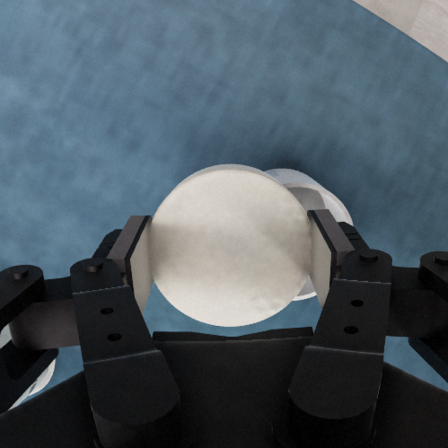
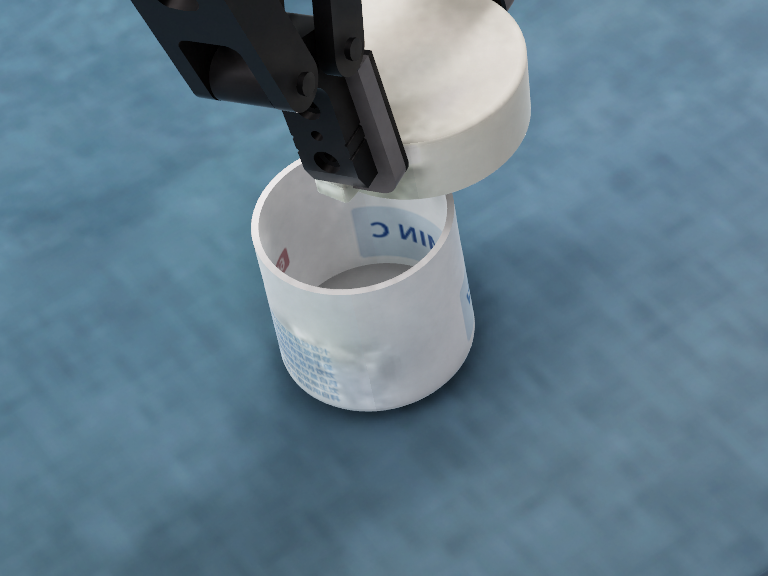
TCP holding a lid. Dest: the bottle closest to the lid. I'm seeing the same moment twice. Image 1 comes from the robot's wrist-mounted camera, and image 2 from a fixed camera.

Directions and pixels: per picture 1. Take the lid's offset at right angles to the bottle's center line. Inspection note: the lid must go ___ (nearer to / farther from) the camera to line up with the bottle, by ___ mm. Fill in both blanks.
Farther from, 14.4 mm
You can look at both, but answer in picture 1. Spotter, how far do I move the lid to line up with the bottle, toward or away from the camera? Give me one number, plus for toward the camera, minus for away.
-14.4 mm
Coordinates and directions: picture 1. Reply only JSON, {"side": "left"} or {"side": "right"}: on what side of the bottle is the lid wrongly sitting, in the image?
{"side": "left"}
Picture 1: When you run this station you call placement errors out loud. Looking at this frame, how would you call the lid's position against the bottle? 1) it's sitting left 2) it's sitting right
1
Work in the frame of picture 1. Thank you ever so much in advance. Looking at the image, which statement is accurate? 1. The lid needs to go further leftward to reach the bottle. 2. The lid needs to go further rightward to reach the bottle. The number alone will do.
2
